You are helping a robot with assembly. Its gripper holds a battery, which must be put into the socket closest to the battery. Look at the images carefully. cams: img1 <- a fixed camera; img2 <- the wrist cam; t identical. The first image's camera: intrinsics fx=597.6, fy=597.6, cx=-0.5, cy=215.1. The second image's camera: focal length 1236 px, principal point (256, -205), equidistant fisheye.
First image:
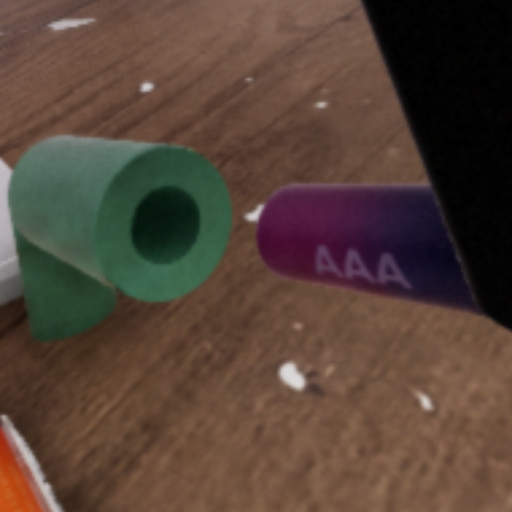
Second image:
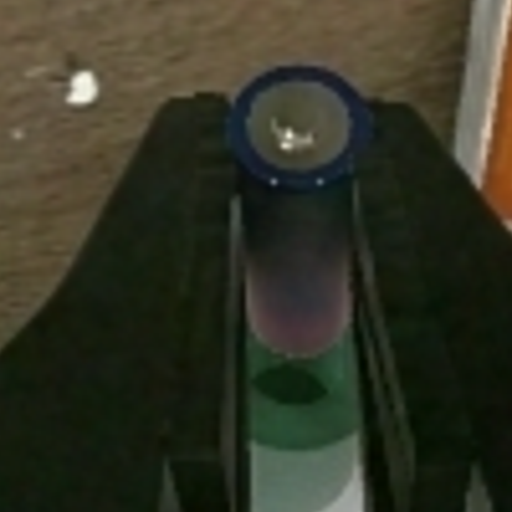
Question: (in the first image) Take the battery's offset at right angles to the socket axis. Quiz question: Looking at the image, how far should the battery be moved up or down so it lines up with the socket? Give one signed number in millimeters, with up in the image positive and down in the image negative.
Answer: -3.4 mm

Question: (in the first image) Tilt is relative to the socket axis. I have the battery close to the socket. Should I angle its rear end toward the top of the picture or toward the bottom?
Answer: Bottom

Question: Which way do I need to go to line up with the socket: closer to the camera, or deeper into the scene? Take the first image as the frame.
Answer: Deeper into the scene.
